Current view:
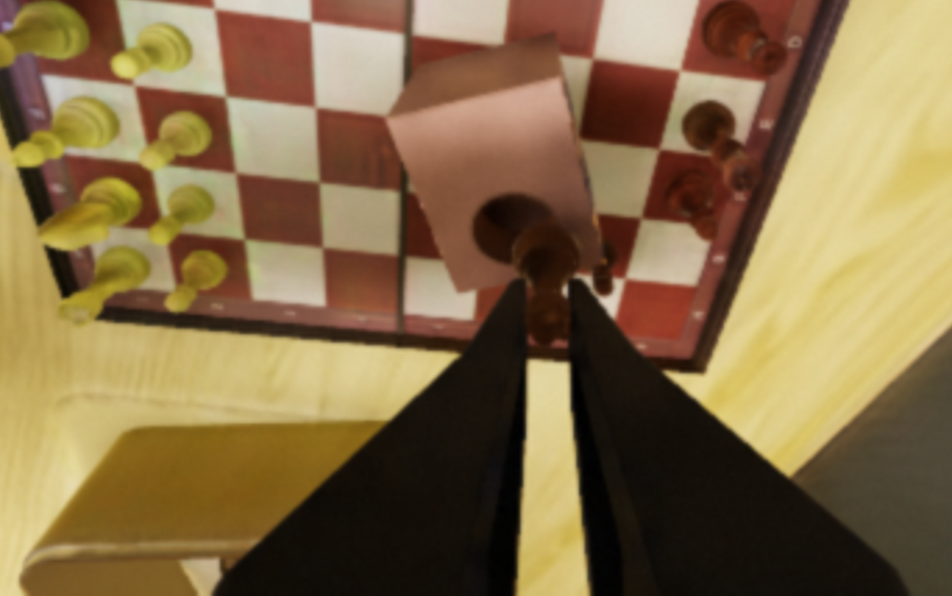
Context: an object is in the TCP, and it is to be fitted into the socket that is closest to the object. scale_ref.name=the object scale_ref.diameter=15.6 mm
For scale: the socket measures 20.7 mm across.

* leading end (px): [546, 250]
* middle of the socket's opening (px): [514, 230]
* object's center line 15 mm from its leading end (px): [547, 294]
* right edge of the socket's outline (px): [557, 231]
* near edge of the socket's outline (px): [514, 194]
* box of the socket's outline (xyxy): [472, 194, 556, 264]
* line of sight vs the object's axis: 36.2°
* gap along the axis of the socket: 8 mm
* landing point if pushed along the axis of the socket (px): [545, 229]
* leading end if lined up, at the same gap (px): [513, 251]
